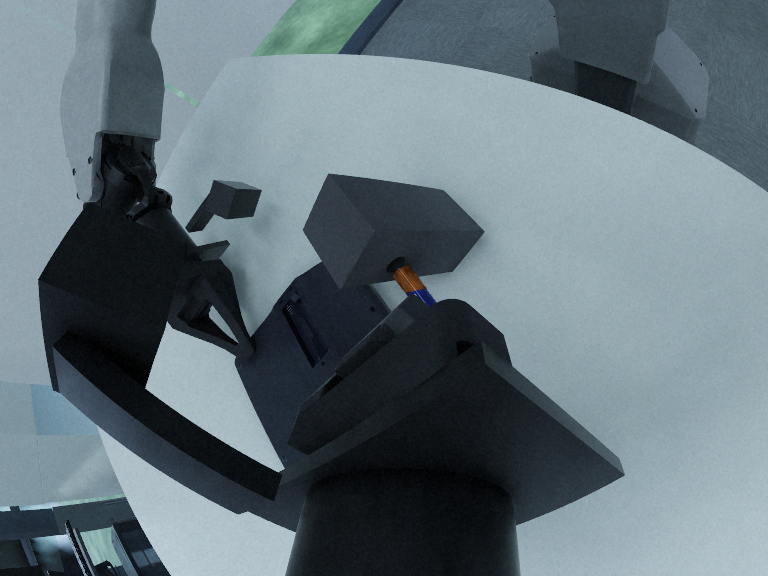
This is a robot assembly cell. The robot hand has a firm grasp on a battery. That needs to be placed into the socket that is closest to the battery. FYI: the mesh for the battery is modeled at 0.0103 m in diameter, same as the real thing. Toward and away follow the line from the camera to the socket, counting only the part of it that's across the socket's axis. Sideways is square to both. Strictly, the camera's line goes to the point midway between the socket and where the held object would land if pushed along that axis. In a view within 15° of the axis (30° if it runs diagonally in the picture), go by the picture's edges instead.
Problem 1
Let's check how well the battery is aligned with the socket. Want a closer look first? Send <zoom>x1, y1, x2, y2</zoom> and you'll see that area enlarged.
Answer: <zoom>360, 240, 460, 340</zoom>
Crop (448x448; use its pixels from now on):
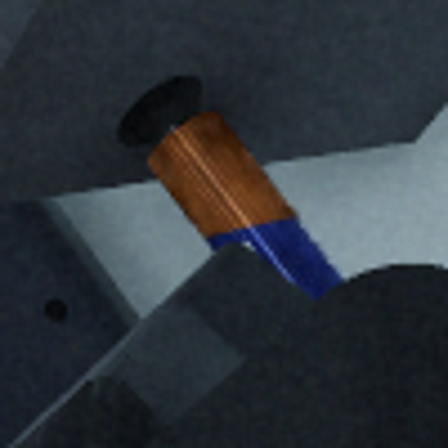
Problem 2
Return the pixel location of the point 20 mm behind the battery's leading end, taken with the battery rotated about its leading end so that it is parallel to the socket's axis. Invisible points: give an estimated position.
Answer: (275, 258)
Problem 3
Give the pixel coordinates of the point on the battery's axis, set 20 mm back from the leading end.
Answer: (280, 265)
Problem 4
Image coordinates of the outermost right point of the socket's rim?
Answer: (200, 79)
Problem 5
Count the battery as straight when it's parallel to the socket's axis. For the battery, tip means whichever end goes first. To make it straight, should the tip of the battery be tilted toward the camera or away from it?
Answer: The tip should be tilted 10° away from the camera.
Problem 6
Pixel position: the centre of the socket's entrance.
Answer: (160, 111)
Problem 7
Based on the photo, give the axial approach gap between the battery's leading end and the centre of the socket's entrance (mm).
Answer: 0.5 mm
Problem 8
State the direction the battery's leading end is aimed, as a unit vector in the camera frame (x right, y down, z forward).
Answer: [-0.58, -0.78, 0.24]
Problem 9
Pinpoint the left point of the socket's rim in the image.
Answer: (120, 142)
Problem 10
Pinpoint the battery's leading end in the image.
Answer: (176, 129)
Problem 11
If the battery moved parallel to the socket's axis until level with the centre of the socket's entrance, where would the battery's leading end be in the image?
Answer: (173, 126)
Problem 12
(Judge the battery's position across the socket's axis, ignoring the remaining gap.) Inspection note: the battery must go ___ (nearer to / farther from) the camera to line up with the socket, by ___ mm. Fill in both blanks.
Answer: Nearer to, 5.3 mm
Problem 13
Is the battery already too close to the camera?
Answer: No
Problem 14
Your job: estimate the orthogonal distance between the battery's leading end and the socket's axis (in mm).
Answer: 5.3 mm
